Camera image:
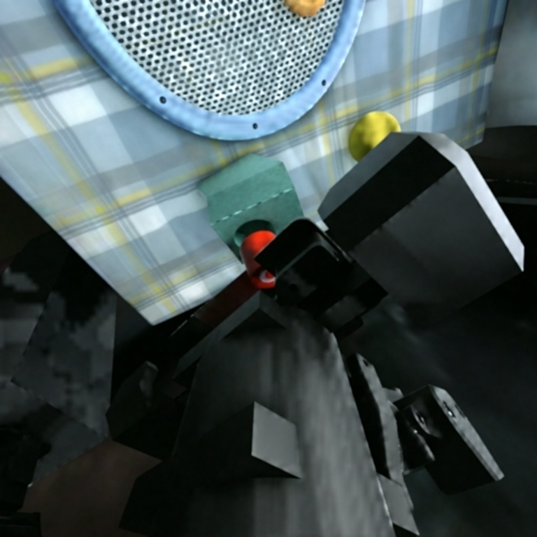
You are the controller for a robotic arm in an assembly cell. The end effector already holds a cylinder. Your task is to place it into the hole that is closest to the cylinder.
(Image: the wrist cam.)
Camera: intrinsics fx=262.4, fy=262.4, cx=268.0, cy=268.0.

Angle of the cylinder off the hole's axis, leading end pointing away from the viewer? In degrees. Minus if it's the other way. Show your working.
Leading end at (258, 246)
10 mm back along its center line: (262, 255)
If it were straight, that would be at (261, 256)
The difference has a component of 0.3 px toward the viewer
At about 0.87 px/mm, that's 0.3 / 0.87 = 0.3 mm
Its tail end leans asin(0.3 / 10) = 2° that way, so its leading end points away from the viewer
Final answer: 2
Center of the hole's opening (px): (255, 235)
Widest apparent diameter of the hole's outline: 42 px
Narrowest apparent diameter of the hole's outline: 29 px
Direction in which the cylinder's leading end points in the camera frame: [-0.34, -0.72, 0.60]
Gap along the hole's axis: 11.2 mm
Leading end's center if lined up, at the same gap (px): (258, 246)
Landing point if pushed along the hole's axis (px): (255, 235)
